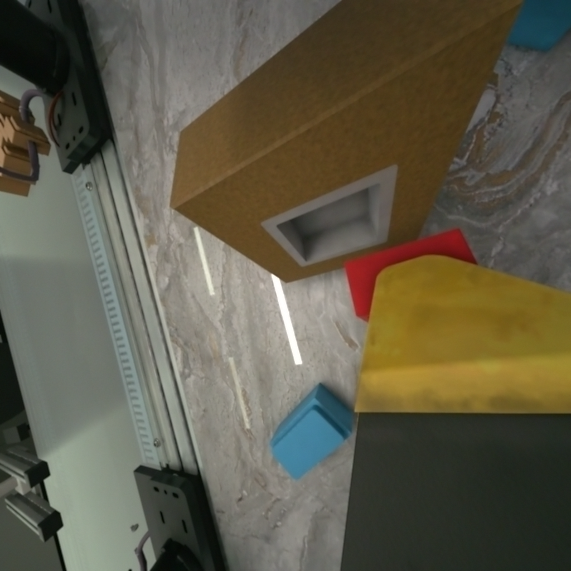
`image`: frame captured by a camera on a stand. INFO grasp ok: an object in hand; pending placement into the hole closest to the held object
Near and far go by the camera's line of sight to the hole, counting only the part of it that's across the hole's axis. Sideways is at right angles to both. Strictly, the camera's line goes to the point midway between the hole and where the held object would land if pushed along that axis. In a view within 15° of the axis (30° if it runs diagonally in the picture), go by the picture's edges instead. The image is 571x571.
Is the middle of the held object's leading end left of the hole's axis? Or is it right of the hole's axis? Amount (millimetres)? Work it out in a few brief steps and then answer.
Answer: Leading end at [394, 264], hole at [332, 233]
Gap along the axis ≈ 17.2 mm
Pushed straight in, it lands at [381, 227]
Its miss has a component of 48.6 px right
Scale that way ≈ 2.65 px/mm
Offset = 48.6 / 2.65 = 18.3 mm
Answer: right, 18.3 mm
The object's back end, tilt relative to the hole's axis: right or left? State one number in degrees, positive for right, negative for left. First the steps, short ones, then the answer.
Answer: Leading end at [394, 264]
10 mm back along its center line: [402, 288]
If it were straight, that would be at [402, 288]
The difference has a component of 0.5 px left
At about 3.21 px/mm, that's 0.5 / 3.21 = 0.2 mm
Its back end leans asin(0.2 / 10) = 1° that way, so its leading end points right
Answer: -1
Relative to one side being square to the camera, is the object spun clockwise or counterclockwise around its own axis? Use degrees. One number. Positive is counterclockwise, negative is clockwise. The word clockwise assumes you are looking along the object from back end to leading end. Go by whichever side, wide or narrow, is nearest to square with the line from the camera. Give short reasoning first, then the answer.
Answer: Across its leading end, its midline runs from [352, 275] to [446, 250]
Square to the camera, that would run from [352, 276] to [447, 248]
So it's rolled about 5° clockwise
Answer: -5
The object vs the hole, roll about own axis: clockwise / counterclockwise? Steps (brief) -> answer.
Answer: Across its leading end, its midline runs from [352, 275] to [446, 250]
Matched to the hole, that would run from [351, 274] to [445, 252]
So it's rolled about 5° counterclockwise
Answer: counterclockwise
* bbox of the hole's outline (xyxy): [275, 182, 380, 262]
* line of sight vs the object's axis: 71°
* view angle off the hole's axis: 57°
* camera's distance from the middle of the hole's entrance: 8.0 cm
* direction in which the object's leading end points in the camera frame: [-0.09, -0.94, 0.34]
